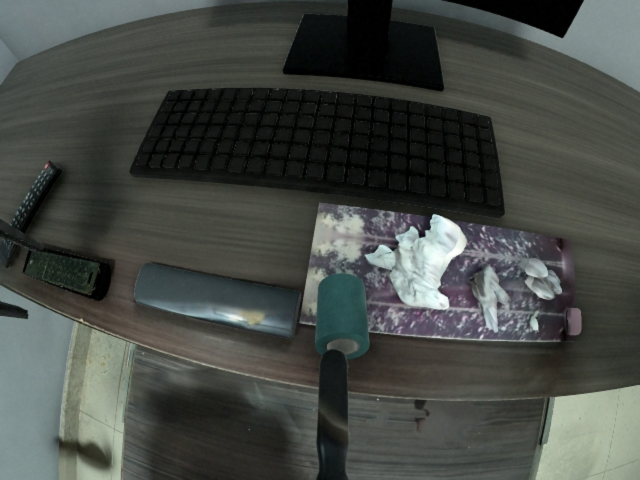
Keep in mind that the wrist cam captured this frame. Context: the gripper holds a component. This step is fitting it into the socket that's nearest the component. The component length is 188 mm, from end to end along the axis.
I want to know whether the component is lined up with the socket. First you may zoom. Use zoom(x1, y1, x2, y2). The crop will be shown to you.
zoom(240, 290, 400, 450)
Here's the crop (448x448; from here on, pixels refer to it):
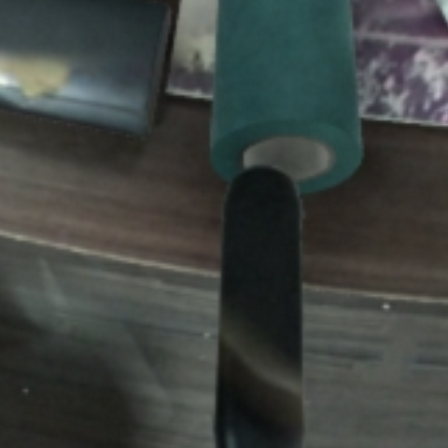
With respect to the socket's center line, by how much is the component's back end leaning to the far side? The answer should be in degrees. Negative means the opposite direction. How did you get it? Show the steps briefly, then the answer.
If it were straight, the component would be seen about 60° from end-on
It's seen about 60° from end-on
Its back end leans 60 - 60 = 0°
So: 0
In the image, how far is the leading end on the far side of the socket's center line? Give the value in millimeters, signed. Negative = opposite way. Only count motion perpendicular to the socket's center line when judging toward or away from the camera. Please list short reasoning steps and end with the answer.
Leading end at (262, 170), socket at (286, 159)
Gap along the axis ≈ 3.2 mm
Pushed straight in, it lands at (262, 159)
Its miss has a component of 1.1 px to the near side
Scale that way ≈ 2.12 px/mm
Offset = 1.1 / 2.12 = 0.5 mm
So: -0.5
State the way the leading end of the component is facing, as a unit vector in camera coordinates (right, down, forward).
[0.03, -0.64, 0.77]
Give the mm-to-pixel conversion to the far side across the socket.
2.1
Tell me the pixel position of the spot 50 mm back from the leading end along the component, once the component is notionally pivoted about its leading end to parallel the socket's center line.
(260, 370)
